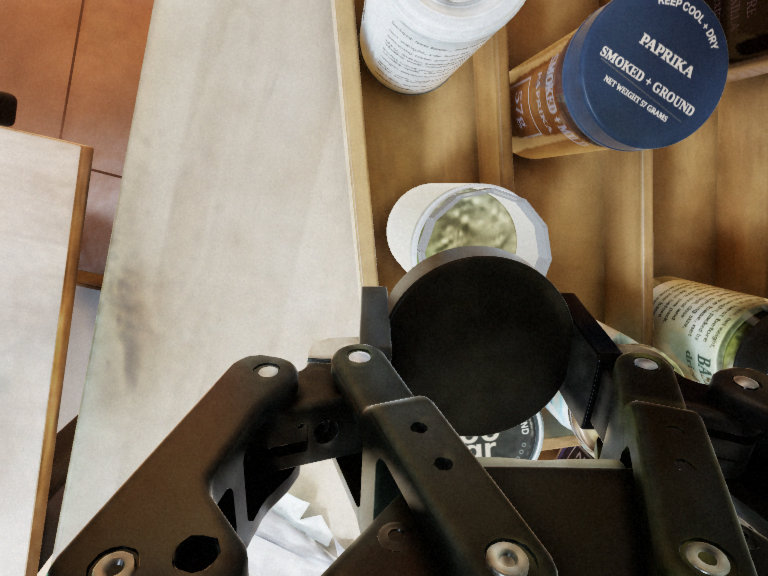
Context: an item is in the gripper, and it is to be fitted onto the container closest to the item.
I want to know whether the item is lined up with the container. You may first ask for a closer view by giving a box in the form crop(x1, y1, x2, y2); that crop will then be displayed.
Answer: crop(250, 130, 670, 550)
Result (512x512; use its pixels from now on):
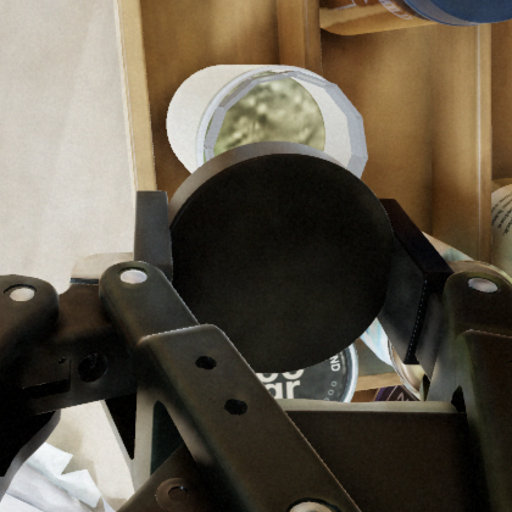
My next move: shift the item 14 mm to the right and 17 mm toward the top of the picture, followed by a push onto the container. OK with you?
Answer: No. Tilt the item's back end 6° toward the top of the picture, pivoting on its leading end. Then make that move, and guide it straight on.
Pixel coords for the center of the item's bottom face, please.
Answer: (267, 248)
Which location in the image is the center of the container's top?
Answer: (288, 153)
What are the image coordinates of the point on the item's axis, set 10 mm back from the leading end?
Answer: (276, 265)
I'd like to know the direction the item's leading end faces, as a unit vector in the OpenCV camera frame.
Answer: [-0.05, -0.29, 0.96]
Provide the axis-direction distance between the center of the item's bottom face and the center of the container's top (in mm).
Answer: 34
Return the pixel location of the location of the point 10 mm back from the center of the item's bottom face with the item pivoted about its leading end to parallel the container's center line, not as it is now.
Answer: (278, 260)
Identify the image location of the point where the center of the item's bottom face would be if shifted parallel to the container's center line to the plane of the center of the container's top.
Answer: (238, 217)
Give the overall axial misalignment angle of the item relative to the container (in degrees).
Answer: 7
